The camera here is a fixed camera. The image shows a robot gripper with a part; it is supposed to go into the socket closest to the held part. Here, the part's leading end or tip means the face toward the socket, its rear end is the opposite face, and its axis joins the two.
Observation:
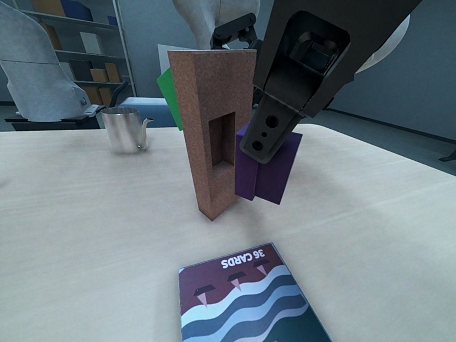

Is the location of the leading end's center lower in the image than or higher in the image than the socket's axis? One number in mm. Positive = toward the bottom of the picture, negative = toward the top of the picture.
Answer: +1.4
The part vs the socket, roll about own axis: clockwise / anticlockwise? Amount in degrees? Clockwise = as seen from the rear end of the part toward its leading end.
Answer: Anticlockwise, 1°
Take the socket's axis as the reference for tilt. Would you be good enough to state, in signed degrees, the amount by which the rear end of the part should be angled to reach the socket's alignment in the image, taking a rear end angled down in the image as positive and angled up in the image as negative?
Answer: +9°
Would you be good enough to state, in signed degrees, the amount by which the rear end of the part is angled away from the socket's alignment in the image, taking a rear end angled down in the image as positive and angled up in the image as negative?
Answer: -9°
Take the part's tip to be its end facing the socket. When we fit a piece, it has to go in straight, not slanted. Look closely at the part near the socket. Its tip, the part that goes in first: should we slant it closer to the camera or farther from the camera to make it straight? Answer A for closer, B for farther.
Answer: B
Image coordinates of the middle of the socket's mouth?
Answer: (223, 148)
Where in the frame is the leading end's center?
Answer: (242, 159)
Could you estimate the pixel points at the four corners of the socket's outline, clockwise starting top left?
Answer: (208, 121), (235, 111), (234, 166), (213, 180)
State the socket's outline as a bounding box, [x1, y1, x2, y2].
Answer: [208, 111, 235, 180]
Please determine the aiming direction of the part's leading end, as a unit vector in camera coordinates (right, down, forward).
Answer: [-0.88, -0.30, 0.38]
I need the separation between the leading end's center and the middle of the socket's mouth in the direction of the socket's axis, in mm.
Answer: 25.6 mm
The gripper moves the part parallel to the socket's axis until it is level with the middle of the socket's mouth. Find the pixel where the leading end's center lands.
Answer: (222, 149)
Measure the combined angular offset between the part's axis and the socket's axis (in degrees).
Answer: 14°
